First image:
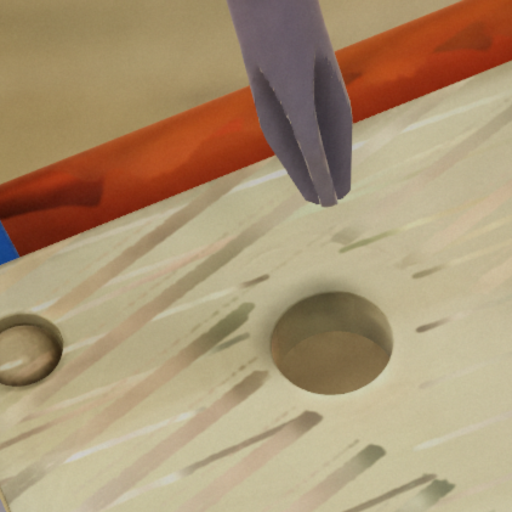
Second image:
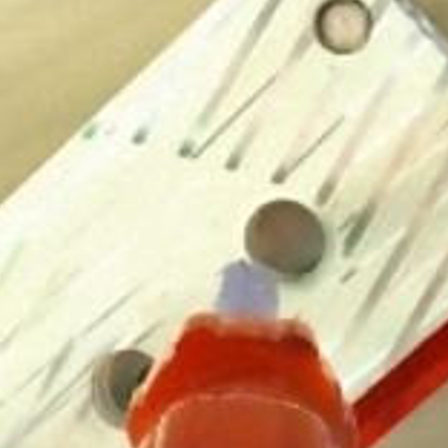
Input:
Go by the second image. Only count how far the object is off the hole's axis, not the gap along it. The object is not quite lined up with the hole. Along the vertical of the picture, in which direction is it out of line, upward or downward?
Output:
Downward
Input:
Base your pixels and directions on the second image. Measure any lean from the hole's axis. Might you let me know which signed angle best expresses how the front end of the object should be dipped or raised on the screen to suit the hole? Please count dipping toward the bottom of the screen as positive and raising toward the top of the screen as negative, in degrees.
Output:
+10°
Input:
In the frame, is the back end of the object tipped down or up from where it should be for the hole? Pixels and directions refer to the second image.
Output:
down
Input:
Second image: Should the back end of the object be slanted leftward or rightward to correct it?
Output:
It should be slanted leftward.
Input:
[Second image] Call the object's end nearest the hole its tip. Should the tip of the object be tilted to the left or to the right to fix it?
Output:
The tip should be tilted to the right.
